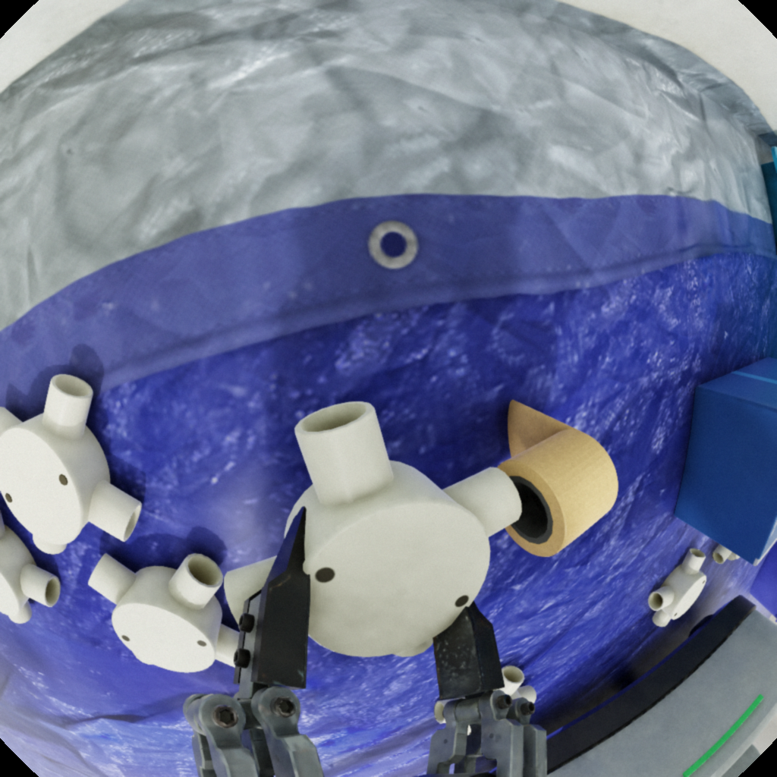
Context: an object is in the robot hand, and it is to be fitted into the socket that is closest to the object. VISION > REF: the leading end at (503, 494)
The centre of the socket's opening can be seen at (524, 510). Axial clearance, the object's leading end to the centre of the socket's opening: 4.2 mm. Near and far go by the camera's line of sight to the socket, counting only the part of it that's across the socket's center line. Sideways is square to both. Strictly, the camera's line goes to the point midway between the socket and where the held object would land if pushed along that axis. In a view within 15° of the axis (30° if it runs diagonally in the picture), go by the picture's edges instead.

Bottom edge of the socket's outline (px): (539, 537)
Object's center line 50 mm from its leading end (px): (390, 548)
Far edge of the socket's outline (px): (510, 518)
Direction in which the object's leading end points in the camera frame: [0.91, -0.31, 0.28]
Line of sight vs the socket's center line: 57 degrees
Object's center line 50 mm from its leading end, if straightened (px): (392, 549)
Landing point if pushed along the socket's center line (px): (510, 489)

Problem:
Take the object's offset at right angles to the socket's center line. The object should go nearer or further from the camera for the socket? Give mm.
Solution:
Nearer, 1 mm.

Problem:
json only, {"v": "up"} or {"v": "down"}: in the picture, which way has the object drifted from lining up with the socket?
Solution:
{"v": "up"}

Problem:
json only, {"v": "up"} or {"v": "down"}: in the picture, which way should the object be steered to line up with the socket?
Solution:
{"v": "down"}

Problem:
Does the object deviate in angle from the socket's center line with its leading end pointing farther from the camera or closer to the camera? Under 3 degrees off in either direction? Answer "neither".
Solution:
Closer

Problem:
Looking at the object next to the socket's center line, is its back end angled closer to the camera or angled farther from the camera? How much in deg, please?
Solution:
Farther, 5 degrees
